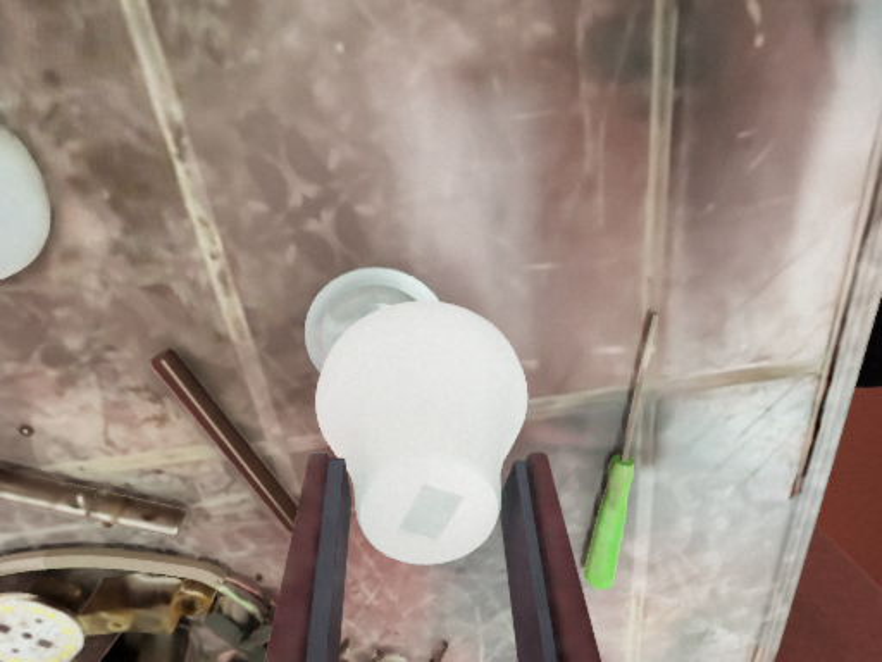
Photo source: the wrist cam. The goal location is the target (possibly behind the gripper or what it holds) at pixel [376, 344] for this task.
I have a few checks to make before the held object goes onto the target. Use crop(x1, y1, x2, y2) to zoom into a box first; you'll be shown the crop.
crop(290, 220, 620, 550)
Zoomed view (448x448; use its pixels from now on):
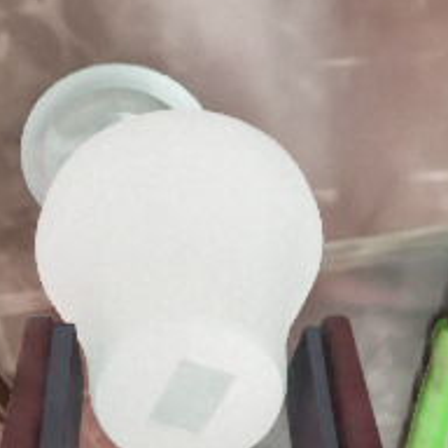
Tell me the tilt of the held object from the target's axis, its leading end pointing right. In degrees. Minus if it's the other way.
-1
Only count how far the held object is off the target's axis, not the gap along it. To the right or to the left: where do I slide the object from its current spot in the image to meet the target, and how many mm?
To the left, 14.8 mm
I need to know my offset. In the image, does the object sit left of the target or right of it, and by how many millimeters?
Right of it, 14.8 mm
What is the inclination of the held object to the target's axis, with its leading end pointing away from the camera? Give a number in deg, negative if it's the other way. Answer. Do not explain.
-1
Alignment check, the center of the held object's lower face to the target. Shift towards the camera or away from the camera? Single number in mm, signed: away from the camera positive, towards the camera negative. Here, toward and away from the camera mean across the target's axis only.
-0.6
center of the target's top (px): (118, 168)
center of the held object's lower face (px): (179, 233)
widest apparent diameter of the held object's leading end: 271 px
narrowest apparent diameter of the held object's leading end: 232 px
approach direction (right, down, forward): [-0.06, -0.40, 0.92]
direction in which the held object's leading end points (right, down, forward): [-0.07, -0.42, 0.91]
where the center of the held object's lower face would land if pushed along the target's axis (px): (177, 172)
